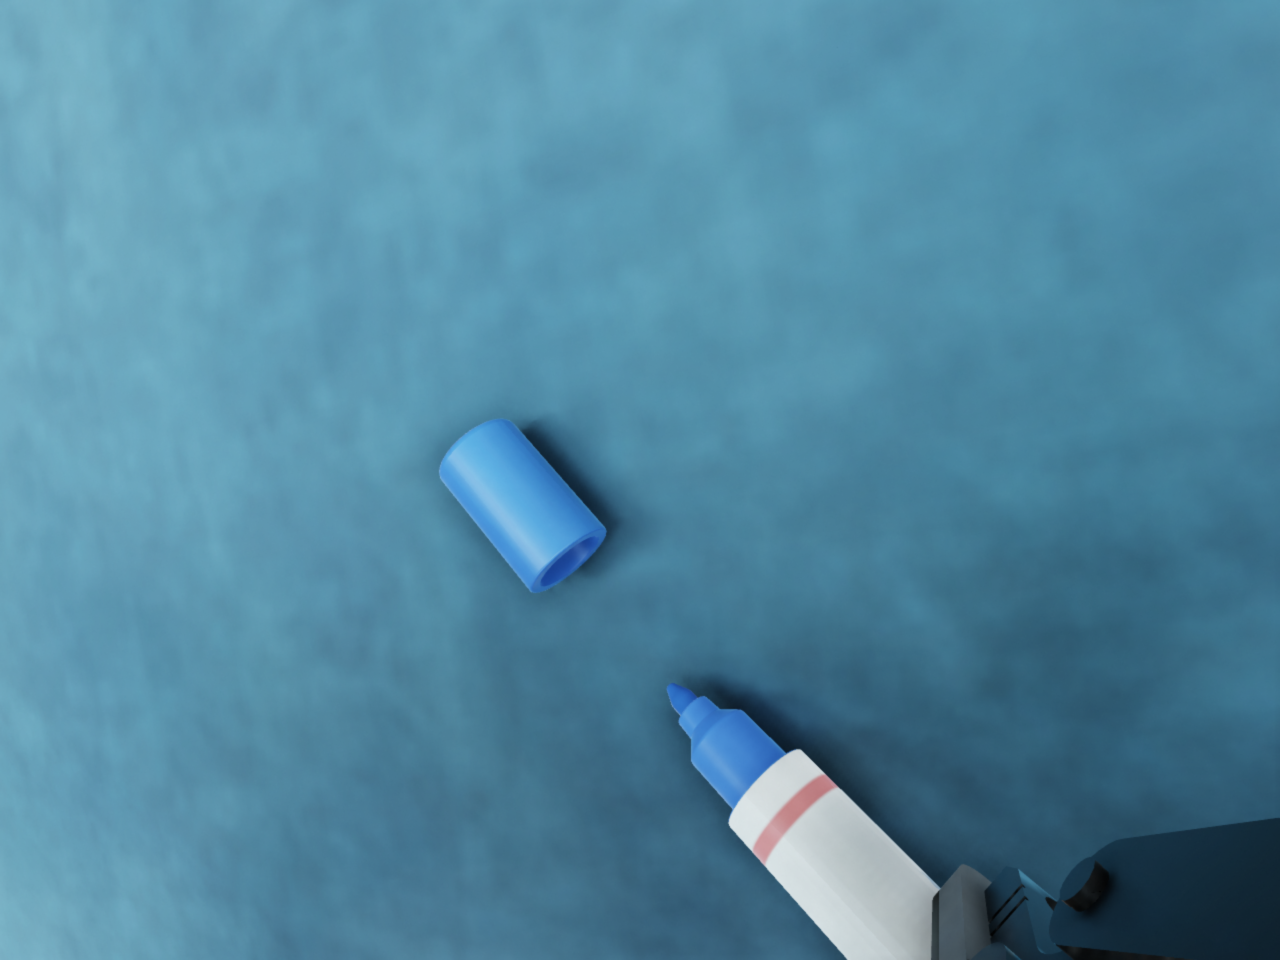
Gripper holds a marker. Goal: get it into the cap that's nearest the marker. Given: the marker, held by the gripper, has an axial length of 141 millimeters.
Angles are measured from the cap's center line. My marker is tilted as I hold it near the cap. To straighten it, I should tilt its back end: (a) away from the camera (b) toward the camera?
a
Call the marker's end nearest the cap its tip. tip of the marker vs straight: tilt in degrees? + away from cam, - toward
+18°
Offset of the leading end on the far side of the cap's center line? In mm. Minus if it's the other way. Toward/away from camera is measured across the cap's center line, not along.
4.4
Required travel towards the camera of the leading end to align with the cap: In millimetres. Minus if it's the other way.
4.4
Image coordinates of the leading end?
(669, 685)
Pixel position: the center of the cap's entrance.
(569, 561)
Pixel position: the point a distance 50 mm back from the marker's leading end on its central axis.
(875, 904)
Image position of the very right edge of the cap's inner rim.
(597, 538)
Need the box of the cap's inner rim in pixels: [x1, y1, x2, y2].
[541, 537, 597, 585]
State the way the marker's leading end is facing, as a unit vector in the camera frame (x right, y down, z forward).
[-0.64, -0.56, 0.53]
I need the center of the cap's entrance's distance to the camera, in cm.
16.3 cm
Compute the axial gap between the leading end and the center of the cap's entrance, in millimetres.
30.1 mm
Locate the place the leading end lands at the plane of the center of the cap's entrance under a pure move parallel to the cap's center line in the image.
(570, 567)
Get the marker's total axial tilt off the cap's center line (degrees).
18°
